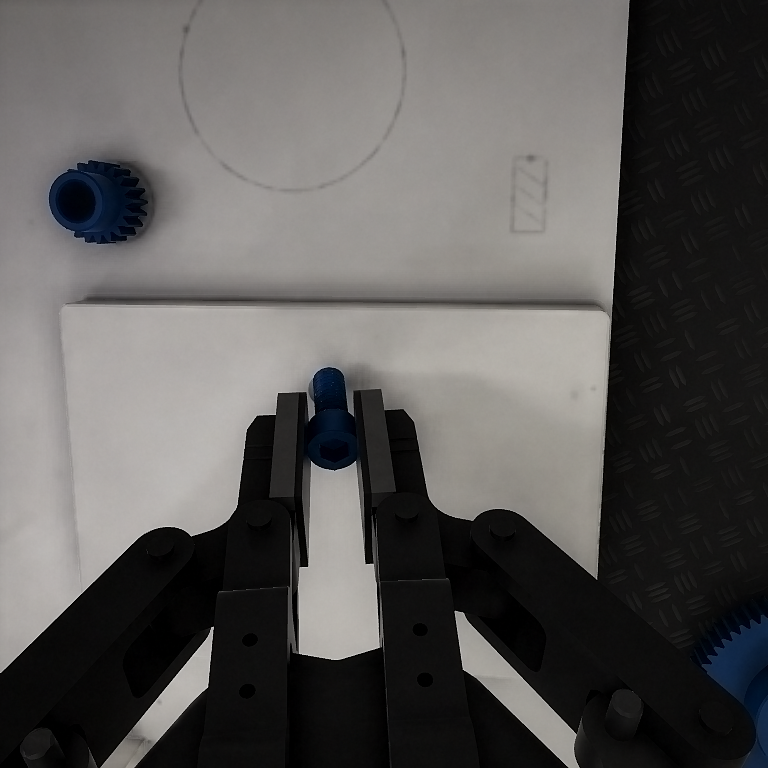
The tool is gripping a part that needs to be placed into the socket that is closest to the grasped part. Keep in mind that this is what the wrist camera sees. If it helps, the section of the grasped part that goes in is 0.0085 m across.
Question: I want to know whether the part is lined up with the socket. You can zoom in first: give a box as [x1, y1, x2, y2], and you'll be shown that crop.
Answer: [250, 300, 410, 460]
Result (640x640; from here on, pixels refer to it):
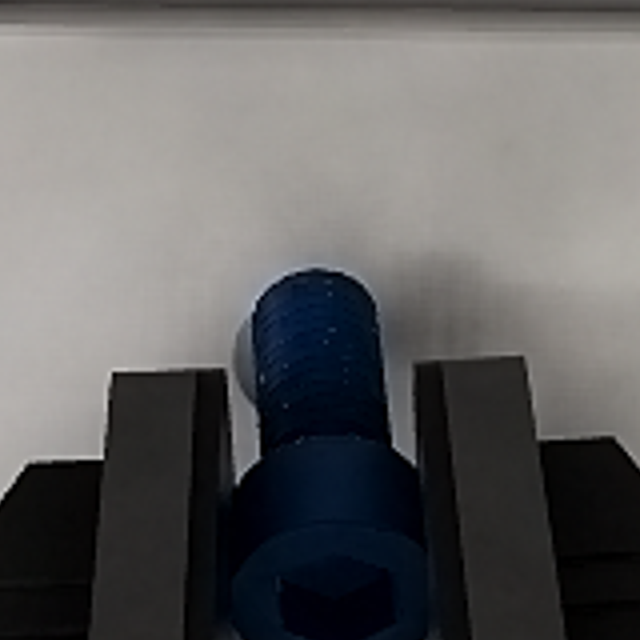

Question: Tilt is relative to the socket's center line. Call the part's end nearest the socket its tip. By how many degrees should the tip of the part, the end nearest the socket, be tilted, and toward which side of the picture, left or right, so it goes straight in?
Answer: 12° to the right

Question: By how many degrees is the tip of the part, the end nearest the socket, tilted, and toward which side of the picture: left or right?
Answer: 12° to the left

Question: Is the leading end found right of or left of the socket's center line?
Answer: right

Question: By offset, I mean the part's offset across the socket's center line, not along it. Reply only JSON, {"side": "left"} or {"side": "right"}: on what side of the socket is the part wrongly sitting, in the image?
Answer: {"side": "right"}

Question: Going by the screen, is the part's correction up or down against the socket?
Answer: The correction is down on the screen.

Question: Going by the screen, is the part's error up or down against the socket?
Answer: The error is up on the screen.

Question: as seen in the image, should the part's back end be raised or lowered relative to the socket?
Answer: it should be raised.

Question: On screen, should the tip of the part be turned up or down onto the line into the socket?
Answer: down
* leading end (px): (314, 315)
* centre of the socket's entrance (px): (299, 360)
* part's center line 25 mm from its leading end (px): (333, 562)
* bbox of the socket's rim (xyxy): [234, 295, 364, 424]
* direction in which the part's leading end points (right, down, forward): [-0.10, -0.60, 0.80]
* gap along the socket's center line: 6.6 mm
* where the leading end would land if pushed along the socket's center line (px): (332, 297)
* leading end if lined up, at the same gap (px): (280, 380)
